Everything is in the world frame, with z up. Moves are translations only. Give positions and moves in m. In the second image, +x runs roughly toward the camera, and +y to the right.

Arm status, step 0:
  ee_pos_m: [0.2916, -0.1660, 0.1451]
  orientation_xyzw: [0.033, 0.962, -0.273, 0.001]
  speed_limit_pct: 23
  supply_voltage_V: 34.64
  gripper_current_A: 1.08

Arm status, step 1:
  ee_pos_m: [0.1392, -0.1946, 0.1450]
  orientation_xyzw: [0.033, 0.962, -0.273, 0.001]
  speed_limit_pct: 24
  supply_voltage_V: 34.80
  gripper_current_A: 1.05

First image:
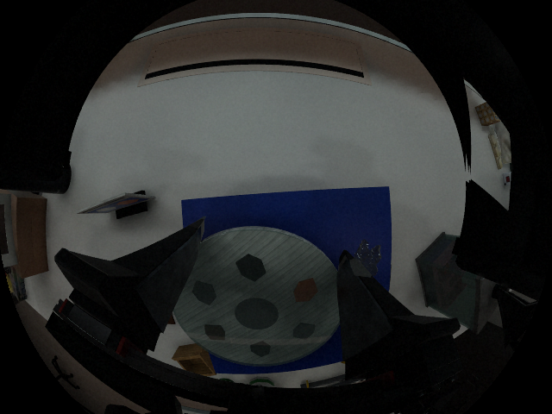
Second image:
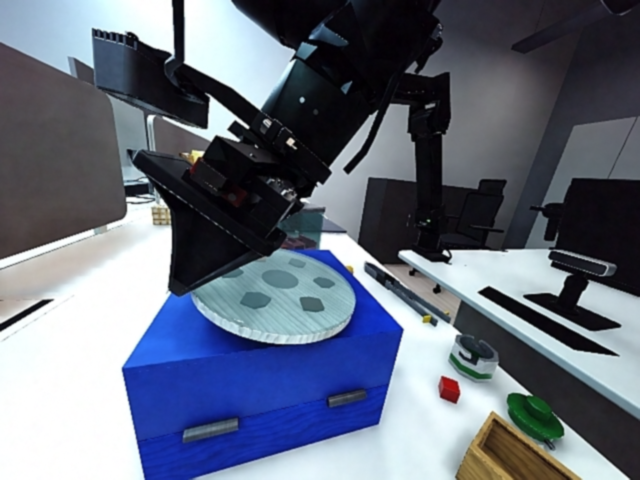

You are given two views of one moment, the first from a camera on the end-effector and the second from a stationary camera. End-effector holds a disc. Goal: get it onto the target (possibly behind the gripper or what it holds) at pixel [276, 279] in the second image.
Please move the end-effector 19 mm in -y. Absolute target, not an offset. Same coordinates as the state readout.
[0.1392, -0.2136, 0.1450]
